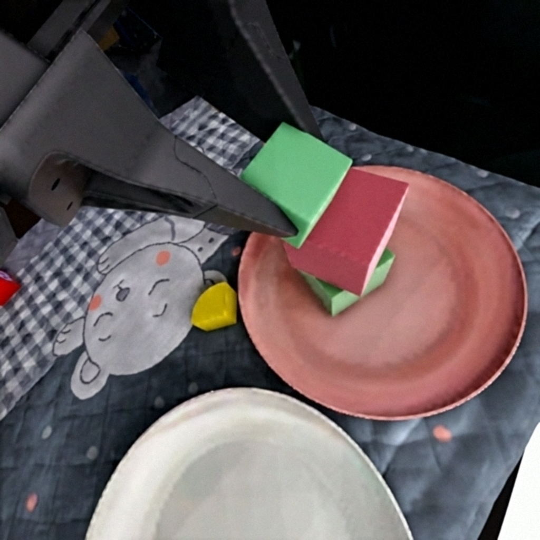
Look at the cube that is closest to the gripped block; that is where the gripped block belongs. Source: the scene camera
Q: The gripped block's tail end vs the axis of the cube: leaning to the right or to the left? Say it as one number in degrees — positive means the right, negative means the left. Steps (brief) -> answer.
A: Lower end at [288, 206]
20 mm back along its center line: [293, 182]
If it were straight, that would be at [279, 174]
The difference has a component of 13.1 px to the right
At about 2.67 px/mm, that's 13.1 / 2.67 = 4.9 mm
Its tail end leans asin(4.9 / 20) = 14° that way, so its lower end points to the left
Answer: 14

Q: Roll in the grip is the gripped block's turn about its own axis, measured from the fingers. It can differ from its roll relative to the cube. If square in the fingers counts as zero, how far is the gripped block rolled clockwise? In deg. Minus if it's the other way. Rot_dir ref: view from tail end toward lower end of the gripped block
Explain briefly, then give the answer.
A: Across its lower end, its midline runs from [261, 189] to [315, 223]
Square in the fingers, that would run from [258, 194] to [318, 219]
So it's rolled about 10° clockwise
Answer: 10

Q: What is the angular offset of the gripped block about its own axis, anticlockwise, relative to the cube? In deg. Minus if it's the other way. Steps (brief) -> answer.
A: Across its lower end, its midline runs from [261, 189] to [315, 223]
Matched to the cube, that would run from [260, 191] to [316, 222]
So it's rolled about 4° clockwise
Answer: -4

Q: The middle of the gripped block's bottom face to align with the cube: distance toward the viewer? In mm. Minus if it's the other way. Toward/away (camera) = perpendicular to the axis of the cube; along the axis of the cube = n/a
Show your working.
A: Lower end at [288, 206], cube at [342, 205]
Gap along the axis ≈ 20.8 mm
Pushed straight on, it lands at [294, 231]
Its miss has a component of 19.2 px toward the viewer
Scale that way ≈ 1.64 px/mm
Offset = 19.2 / 1.64 = 11.7 mm
Answer: -11.7

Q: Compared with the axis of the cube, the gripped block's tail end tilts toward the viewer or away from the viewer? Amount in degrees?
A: toward, 11°

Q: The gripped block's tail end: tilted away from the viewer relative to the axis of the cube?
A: no
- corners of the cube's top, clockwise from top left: [320, 158], [410, 182], [370, 264], [276, 227]
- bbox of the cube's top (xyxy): [276, 158, 410, 264]
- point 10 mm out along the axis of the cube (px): [342, 192]
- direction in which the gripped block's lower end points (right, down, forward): [-0.04, 0.23, 0.97]
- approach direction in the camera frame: [0.21, 0.40, 0.89]
